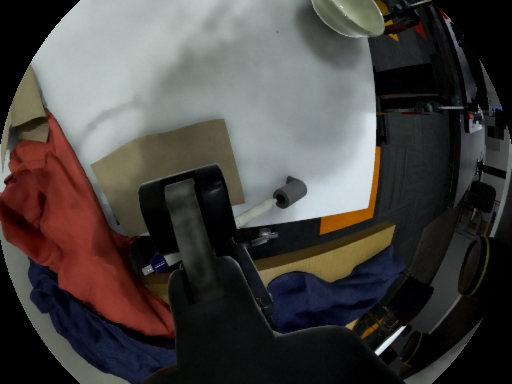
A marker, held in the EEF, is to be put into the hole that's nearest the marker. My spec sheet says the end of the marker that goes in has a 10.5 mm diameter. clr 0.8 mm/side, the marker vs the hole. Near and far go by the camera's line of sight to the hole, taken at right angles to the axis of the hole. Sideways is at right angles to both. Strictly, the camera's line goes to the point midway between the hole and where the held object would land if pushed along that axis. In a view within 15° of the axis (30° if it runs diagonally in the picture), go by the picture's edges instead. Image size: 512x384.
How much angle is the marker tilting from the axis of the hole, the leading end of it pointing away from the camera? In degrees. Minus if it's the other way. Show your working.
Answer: Leading end at [276, 200]
50 mm back along its center line: [238, 221]
If it were straight, that would be at [239, 220]
The difference has a component of 1.9 px further from the camera
At about 0.55 px/mm, that's 1.9 / 0.55 = 3.5 mm
Its back end leans asin(3.5 / 50) = 4° that way, so its leading end points nearer to the camera
=> -4
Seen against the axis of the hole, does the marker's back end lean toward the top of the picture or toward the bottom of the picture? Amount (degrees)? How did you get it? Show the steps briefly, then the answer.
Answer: Leading end at [276, 200]
50 mm back along its center line: [238, 221]
If it were straight, that would be at [239, 220]
The difference has a component of 0.6 px toward the bottom of the picture
At about 1.12 px/mm, that's 0.6 / 1.12 = 0.5 mm
Its back end leans asin(0.5 / 50) = 1° that way, so its leading end points toward the top of the picture
=> 1° down
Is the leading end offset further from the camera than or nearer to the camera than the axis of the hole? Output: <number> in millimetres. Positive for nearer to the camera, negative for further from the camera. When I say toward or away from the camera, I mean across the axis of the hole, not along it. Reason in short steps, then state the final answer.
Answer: Leading end at [276, 200], hole at [280, 199]
Gap along the axis ≈ 4.3 mm
Pushed straight in, it lands at [278, 198]
Its miss has a component of 1.4 px further from the camera
Scale that way ≈ 0.66 px/mm
Offset = 1.4 / 0.66 = 2.1 mm
=> -2.1
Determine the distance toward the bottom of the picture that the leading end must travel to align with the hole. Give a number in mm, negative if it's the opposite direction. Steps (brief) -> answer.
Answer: Leading end at [276, 200], hole at [280, 199]
Gap along the axis ≈ 4.3 mm
Pushed straight in, it lands at [278, 198]
Its miss has a component of 1.6 px toward the top of the picture
Scale that way ≈ 0.94 px/mm
Offset = 1.6 / 0.94 = 1.7 mm
=> +1.7
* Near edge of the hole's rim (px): [284, 197]
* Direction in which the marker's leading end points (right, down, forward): [0.74, -0.36, 0.57]
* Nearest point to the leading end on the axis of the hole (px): [278, 200]
